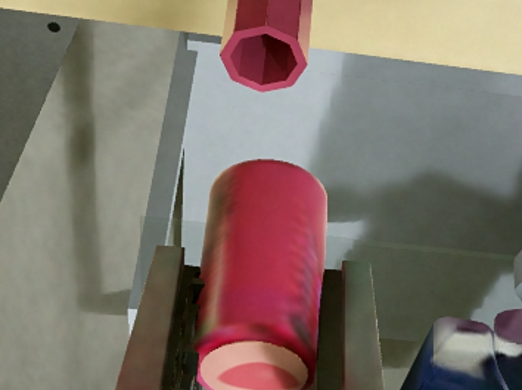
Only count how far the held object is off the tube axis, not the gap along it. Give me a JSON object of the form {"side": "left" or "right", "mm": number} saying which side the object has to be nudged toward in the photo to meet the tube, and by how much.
{"side": "left", "mm": 2.8}
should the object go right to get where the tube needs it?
no
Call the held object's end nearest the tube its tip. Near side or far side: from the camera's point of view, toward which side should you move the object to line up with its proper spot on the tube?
Near side
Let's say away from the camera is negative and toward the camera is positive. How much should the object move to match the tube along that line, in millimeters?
+9.8 mm
